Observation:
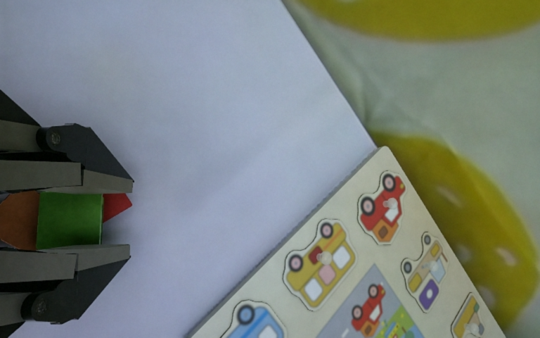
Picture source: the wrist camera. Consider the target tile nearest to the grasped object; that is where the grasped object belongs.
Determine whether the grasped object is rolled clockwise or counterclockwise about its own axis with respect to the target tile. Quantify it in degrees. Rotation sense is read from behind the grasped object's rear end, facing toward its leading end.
0°

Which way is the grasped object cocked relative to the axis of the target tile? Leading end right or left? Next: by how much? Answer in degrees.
Unclear from this view: somewhere between 8° left and 27° right. A closer look or another angle would help.

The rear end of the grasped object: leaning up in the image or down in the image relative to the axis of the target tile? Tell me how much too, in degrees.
Hard to tell from this view: probably between 31° up and 8° down. I'd look again from closer, or from another side.

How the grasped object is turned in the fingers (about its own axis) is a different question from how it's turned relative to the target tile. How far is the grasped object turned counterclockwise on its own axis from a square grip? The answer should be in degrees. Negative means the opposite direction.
0
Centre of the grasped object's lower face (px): [71, 219]
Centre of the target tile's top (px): [74, 222]
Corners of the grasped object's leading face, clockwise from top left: [42, 192], [103, 192], [100, 246], [38, 249]
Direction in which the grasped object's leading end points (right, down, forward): [-0.25, 0.14, 0.96]

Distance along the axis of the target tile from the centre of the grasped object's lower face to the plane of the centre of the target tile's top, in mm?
Hard to tell from nearly end-on: probably 0 to 19 mm. A side view would settle it.
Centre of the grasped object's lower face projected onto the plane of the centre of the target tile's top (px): [72, 220]
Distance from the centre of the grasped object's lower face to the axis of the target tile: 1.3 mm
